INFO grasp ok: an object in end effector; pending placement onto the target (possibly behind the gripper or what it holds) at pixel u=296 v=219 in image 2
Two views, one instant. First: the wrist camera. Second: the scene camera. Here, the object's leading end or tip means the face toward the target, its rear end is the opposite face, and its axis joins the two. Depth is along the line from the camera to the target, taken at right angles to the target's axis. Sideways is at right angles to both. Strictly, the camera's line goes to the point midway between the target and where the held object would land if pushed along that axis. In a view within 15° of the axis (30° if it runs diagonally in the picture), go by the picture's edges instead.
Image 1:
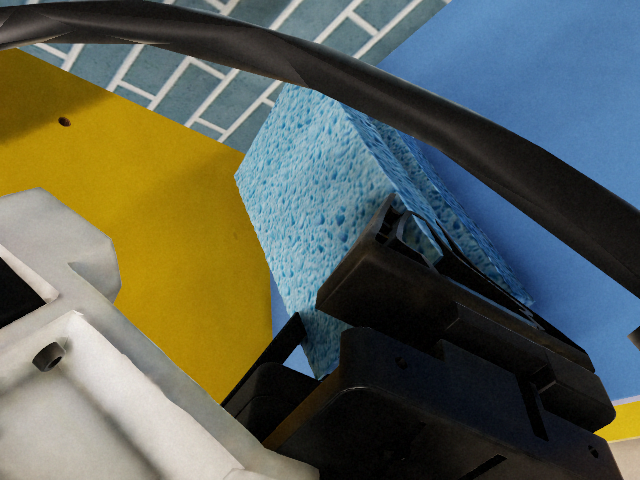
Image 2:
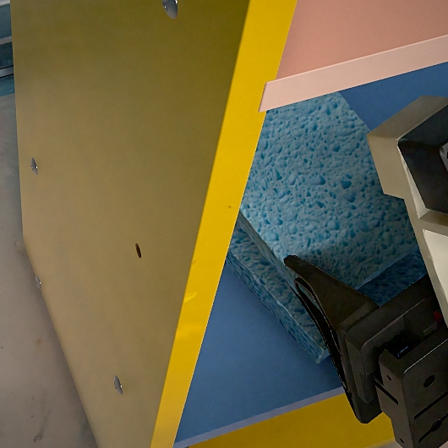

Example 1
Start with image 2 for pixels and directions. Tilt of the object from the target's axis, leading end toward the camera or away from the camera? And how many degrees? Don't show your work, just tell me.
11° away

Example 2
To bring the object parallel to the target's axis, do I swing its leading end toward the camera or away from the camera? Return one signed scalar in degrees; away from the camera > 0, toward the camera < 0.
-11

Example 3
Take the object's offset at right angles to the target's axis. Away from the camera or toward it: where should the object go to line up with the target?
Toward it

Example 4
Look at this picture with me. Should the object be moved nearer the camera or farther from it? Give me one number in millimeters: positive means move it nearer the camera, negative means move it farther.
+7.3 mm

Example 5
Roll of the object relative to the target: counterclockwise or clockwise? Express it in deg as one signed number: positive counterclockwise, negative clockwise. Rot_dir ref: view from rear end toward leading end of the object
-2
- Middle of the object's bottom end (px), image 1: (335, 209)
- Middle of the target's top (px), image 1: (374, 243)
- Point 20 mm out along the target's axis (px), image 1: (342, 231)
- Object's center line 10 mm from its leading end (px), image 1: (316, 206)
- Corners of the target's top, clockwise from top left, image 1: (380, 107), (515, 292), (366, 412), (289, 214)
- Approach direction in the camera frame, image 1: [0.74, 0.27, 0.62]
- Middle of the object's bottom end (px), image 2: (297, 178)
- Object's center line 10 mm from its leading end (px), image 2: (301, 169)
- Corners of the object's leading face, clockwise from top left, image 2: (159, 126), (281, 46), (441, 231), (315, 322)
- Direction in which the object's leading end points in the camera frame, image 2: [0.00, 0.33, 0.94]
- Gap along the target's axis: 22.8 mm
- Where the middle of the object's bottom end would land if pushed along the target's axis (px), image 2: (289, 203)
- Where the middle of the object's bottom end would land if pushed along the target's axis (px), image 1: (371, 225)
